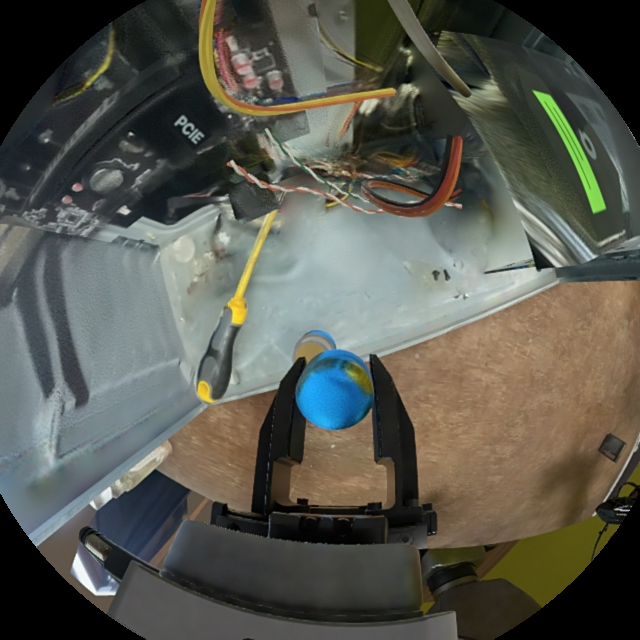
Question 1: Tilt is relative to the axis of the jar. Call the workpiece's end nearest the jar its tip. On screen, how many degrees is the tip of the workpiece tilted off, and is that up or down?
4°, up

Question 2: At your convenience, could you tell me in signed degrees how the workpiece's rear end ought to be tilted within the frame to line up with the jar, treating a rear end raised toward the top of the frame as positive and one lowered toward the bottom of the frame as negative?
+4°

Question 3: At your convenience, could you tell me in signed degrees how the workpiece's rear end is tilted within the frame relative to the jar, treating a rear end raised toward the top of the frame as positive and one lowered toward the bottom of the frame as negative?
-4°

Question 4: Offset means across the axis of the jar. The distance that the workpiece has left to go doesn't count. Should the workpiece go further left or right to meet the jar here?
left

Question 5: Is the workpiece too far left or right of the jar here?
right

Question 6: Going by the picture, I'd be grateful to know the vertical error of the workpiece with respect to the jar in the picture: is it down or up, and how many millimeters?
Up, 2.1 mm

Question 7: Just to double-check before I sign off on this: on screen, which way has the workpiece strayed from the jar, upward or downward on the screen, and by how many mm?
Upward, 2.1 mm

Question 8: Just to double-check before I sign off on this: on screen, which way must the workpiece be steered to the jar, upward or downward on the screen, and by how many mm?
Downward, 2.1 mm
